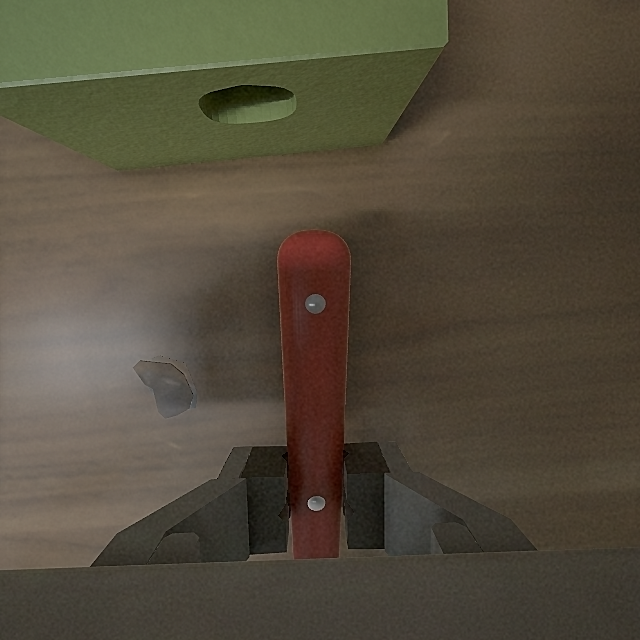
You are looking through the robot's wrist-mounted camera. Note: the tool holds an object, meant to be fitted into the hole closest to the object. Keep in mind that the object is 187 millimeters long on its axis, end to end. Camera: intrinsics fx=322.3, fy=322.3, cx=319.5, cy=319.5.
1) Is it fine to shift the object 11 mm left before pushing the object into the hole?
Not yet. Swing the object's rear end 6° right, pivoting on its leading end. Then make that move, and guide it straight in.
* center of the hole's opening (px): [249, 106]
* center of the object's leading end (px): [313, 229]
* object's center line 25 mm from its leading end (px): [314, 338]
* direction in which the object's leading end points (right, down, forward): [0.00, -0.98, -0.19]
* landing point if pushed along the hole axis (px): [300, 100]
